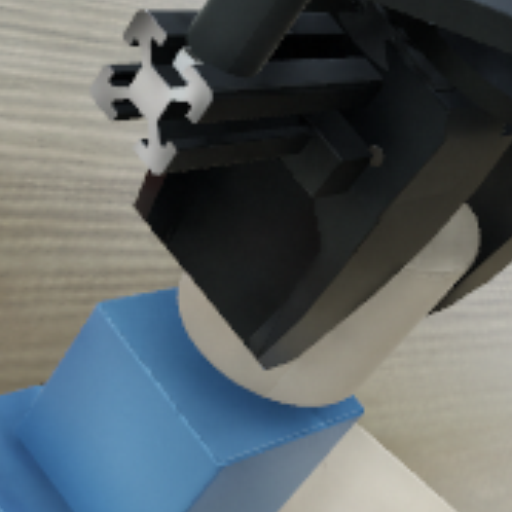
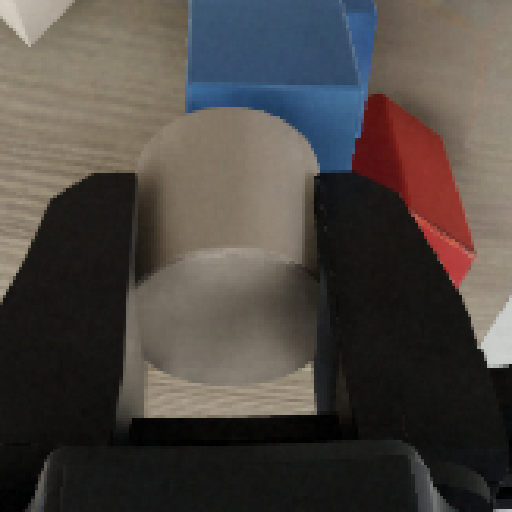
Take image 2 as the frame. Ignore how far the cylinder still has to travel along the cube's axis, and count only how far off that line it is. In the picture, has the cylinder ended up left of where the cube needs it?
Yes

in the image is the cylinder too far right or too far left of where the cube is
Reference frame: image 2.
too far left

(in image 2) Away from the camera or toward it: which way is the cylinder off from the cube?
away

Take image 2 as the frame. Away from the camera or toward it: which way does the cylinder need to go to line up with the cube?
toward

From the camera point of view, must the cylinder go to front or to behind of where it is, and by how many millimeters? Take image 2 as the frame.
To front, 1.5 mm
